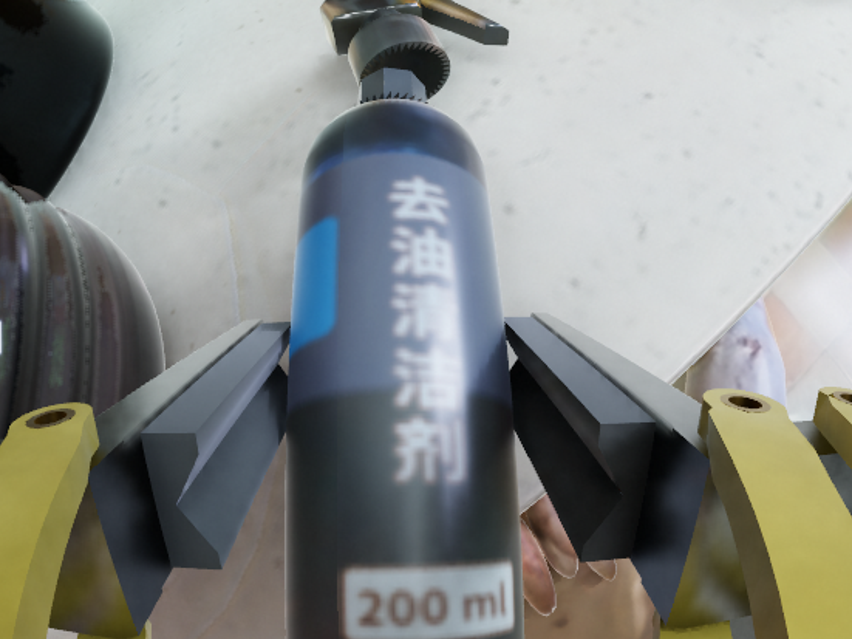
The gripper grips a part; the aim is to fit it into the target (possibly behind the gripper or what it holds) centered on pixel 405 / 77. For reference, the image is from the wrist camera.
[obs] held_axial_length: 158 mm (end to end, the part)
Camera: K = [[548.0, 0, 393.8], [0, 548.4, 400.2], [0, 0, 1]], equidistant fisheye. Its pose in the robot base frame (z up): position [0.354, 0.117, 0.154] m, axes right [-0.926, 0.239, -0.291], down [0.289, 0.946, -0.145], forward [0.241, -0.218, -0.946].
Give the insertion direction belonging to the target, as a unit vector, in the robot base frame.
[0.04, -1.00, 0.00]

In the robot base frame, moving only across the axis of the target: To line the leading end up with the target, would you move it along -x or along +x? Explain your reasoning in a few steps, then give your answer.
Move right ≈ 5.9 mm, along [-1.00, -0.04, -0.02]
Move farther from the camera ≈ 1.4 mm, along [0.02, 0.00, -1.00]
x: 5.9 × -1.0 + 1.4 × 0.02 = -5.9 mm
=> -x

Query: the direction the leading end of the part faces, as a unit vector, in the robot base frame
[-0.19, -0.97, -0.12]

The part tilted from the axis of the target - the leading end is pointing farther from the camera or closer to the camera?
farther

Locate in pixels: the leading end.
[391, 92]

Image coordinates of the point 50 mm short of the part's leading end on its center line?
[394, 221]

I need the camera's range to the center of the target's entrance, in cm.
18.1 cm

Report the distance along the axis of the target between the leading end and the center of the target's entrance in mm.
5.0 mm

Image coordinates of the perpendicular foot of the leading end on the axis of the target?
[410, 87]

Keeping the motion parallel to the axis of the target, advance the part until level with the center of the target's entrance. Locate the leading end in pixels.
[386, 81]
